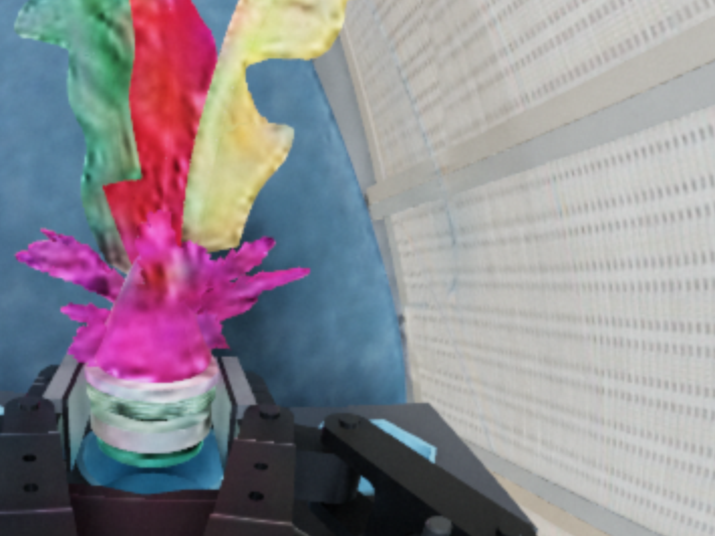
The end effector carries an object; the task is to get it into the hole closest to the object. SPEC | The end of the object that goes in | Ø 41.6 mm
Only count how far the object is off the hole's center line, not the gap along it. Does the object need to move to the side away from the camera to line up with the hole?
No

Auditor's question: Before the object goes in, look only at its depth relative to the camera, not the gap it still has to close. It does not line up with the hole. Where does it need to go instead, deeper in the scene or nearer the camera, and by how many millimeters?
Nearer the camera, 3.5 mm

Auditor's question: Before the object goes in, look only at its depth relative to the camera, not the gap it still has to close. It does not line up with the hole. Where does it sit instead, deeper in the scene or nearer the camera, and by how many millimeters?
Deeper in the scene, 3.5 mm

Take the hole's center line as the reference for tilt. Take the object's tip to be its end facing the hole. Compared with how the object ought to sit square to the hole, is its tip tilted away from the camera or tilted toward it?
Toward it

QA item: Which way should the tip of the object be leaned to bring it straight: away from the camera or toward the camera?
The tip should be leaned 4° away from the camera.

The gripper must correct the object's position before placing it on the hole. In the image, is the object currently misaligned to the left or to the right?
To the left
